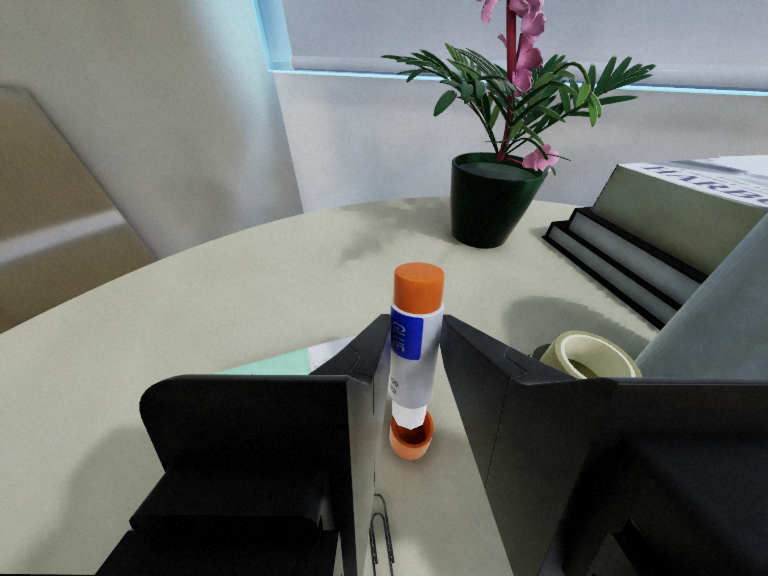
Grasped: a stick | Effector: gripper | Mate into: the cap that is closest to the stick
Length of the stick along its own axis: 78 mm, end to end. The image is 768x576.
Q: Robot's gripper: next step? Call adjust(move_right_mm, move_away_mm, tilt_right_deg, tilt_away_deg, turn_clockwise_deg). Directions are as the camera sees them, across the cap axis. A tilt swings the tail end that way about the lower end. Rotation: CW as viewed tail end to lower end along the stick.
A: adjust(2.7, -3.1, 5, -14, 0)
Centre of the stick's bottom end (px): (408, 413)
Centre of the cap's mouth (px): (412, 424)
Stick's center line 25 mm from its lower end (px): (411, 377)
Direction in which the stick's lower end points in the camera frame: [0.00, 0.89, 0.46]
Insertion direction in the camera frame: [-0.02, 0.75, 0.67]
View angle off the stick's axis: 37 degrees
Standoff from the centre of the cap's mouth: 3 mm
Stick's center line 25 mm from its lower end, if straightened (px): (413, 389)
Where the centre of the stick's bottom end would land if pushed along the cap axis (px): (408, 416)
